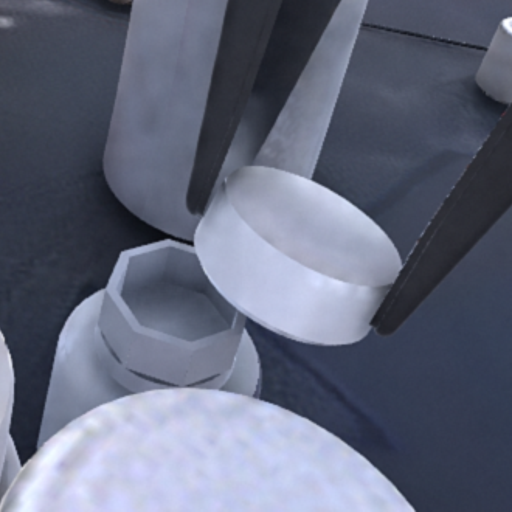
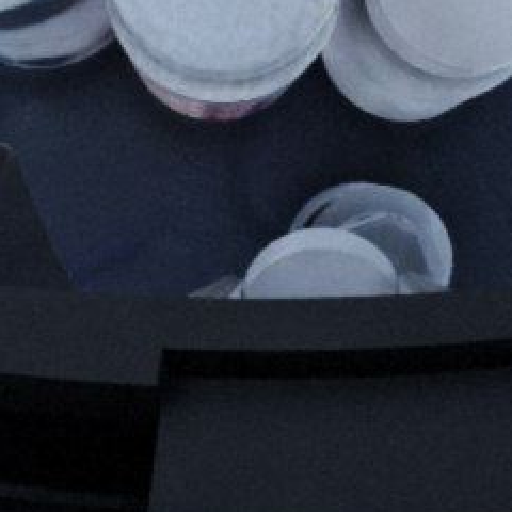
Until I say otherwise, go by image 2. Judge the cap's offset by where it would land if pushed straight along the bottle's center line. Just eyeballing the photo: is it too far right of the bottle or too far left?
It's too far left.
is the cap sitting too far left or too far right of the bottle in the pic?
too far left
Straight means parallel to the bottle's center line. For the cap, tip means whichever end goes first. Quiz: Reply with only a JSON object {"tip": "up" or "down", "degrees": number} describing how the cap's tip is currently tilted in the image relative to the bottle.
{"tip": "up", "degrees": 15}
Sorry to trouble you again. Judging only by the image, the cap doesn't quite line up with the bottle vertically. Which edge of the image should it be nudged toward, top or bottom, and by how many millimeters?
Top, 2.7 mm
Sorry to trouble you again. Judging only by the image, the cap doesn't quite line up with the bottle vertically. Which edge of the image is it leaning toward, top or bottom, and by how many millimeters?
Bottom, 2.7 mm
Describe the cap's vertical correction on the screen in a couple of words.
Move it up
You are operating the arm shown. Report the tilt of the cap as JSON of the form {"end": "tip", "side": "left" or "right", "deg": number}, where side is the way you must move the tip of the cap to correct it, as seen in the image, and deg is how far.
{"end": "tip", "side": "left", "deg": 6}
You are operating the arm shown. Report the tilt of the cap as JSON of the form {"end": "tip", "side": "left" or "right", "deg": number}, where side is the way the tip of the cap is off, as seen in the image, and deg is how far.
{"end": "tip", "side": "right", "deg": 6}
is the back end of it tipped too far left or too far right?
left
